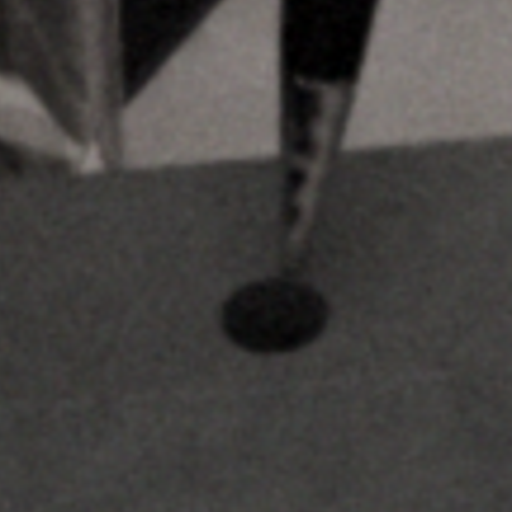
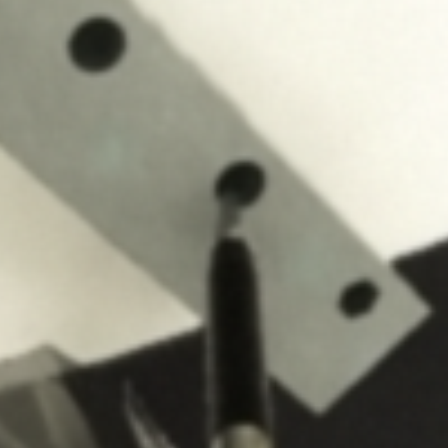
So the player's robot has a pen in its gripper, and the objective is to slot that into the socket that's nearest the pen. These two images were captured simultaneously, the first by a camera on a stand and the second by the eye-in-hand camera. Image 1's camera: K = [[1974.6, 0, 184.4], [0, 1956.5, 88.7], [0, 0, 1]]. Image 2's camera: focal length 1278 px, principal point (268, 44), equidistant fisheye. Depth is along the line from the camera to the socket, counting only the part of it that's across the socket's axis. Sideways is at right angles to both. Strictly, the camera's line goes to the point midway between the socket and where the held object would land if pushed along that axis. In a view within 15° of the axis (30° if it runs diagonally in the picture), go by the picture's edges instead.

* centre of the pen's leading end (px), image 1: (293, 273)
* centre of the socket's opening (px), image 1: (274, 315)
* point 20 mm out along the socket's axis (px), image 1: (258, 143)
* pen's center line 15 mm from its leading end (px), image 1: (312, 122)
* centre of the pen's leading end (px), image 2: (228, 194)
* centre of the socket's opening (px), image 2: (240, 185)
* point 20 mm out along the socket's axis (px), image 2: (282, 238)
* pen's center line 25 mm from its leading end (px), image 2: (232, 271)
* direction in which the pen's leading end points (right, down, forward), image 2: [-0.05, -0.40, 0.91]
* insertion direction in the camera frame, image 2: [-0.38, -0.36, 0.85]
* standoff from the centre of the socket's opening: 2.6 mm
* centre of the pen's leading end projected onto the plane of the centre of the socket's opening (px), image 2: (223, 188)
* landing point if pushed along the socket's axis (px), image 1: (294, 294)
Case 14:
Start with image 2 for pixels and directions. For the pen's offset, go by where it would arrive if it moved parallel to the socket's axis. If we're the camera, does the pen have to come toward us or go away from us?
away from us
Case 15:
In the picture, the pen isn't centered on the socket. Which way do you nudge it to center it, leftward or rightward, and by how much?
Rightward, 2.7 mm
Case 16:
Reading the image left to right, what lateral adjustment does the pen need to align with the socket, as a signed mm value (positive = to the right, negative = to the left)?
+2.7 mm
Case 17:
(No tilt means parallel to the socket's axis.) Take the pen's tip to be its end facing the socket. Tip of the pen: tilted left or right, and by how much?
Right by 16.7°
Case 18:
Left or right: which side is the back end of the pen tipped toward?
Left
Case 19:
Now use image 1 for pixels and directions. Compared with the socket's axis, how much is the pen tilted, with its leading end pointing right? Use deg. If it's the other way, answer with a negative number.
-11.0
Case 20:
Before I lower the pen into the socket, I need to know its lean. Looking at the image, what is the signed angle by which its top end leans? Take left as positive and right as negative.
-11.0°
